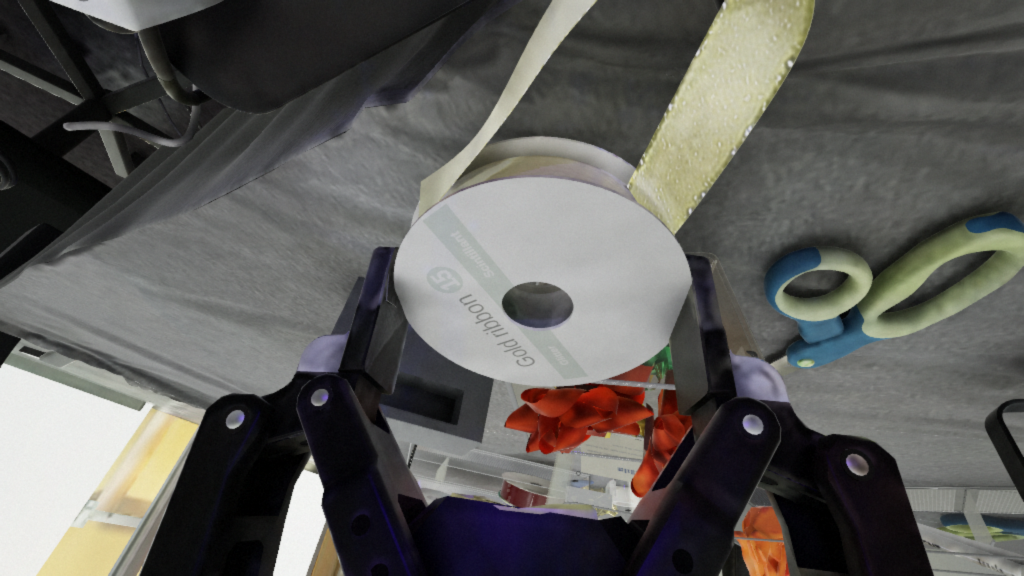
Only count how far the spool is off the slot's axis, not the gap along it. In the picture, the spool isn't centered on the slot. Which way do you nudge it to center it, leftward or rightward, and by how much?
Leftward, 21.8 mm
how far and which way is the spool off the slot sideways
21.8 mm right
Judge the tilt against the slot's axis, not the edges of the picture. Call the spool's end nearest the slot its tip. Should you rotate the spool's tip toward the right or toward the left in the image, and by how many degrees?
Toward the left, 5°
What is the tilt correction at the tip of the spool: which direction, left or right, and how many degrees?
Left, 5°
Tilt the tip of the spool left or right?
Left
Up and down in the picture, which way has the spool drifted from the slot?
Down
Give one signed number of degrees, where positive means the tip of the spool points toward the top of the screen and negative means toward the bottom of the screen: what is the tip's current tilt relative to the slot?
-11
